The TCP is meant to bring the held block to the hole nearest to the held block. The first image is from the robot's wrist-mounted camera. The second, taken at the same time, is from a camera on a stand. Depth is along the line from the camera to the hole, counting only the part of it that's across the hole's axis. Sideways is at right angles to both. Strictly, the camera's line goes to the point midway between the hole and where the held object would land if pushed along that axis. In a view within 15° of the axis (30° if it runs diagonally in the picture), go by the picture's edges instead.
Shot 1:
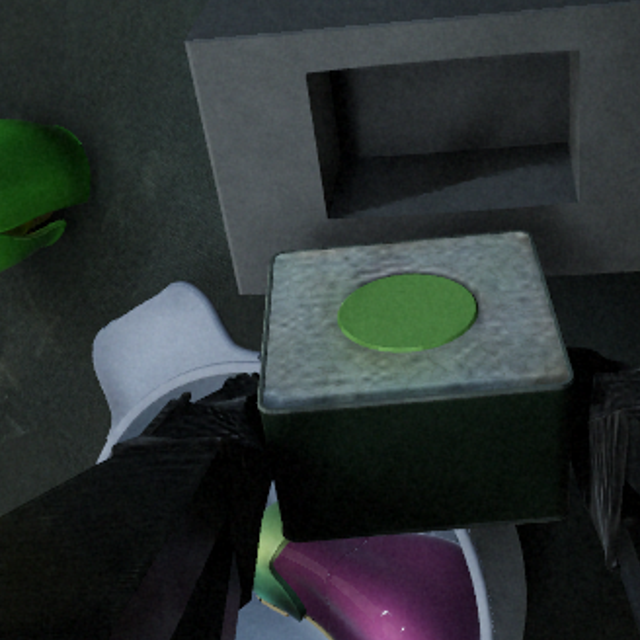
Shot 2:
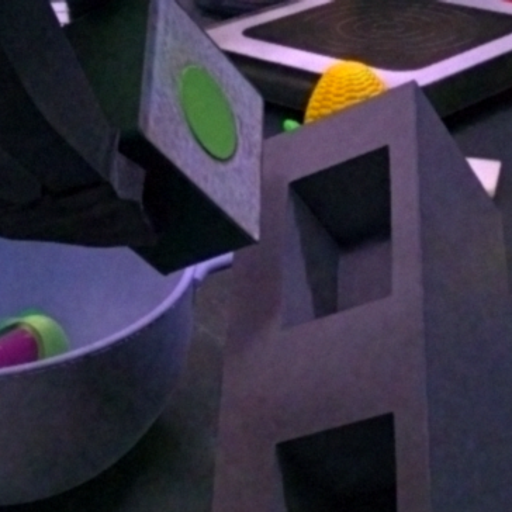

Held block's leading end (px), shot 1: (405, 303)
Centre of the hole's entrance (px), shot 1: (446, 139)
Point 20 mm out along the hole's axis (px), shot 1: (443, 199)
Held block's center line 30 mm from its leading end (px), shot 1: (417, 428)
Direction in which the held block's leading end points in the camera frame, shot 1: [-0.04, -0.63, 0.78]
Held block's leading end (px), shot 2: (217, 187)
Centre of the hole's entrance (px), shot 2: (336, 234)
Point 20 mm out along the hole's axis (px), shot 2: (285, 172)
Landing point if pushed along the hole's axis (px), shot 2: (260, 236)
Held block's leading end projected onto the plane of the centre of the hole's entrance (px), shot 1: (410, 248)
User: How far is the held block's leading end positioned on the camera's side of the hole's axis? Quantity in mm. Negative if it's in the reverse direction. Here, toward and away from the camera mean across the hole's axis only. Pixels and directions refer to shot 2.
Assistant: -15.2
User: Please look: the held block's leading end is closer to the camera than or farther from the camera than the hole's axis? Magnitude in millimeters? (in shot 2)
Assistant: Farther, 15.2 mm
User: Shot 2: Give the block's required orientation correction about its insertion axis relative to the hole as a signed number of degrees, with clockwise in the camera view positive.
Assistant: -2°
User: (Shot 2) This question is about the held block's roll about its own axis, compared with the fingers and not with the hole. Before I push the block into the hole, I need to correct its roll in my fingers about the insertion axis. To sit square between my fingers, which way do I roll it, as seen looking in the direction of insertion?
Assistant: Clockwise
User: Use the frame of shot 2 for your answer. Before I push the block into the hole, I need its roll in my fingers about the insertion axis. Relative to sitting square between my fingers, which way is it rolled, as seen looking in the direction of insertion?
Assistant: Counterclockwise
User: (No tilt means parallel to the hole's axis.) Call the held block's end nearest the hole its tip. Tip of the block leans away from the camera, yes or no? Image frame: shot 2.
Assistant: Yes
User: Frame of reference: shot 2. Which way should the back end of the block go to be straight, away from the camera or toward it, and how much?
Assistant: Away from the camera, 5 degrees.
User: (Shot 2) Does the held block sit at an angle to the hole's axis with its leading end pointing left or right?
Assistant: Right
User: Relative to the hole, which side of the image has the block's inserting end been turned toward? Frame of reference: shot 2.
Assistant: Right
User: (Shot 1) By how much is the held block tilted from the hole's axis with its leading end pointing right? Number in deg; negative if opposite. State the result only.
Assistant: -6
